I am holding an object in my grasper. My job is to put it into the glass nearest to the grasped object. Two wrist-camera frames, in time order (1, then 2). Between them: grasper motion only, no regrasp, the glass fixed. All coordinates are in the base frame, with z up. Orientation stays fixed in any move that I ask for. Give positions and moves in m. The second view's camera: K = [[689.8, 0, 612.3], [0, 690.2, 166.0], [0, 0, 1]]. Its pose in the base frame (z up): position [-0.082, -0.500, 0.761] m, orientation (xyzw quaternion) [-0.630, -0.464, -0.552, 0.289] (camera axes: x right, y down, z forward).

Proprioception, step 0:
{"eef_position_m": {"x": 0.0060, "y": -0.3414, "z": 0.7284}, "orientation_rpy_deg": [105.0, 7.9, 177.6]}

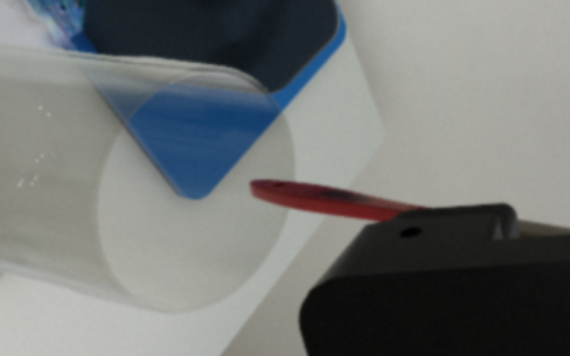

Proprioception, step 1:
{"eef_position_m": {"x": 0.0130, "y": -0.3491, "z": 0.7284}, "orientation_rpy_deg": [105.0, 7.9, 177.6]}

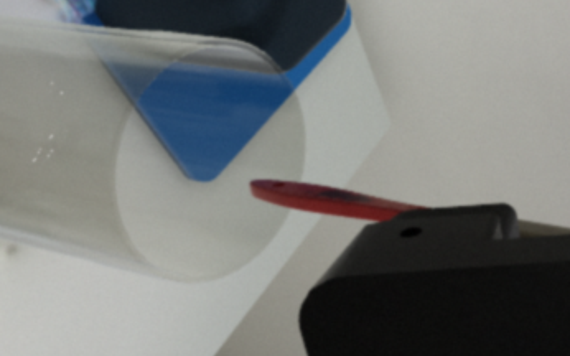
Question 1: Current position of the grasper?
{"x": 0.0130, "y": -0.3491, "z": 0.7284}
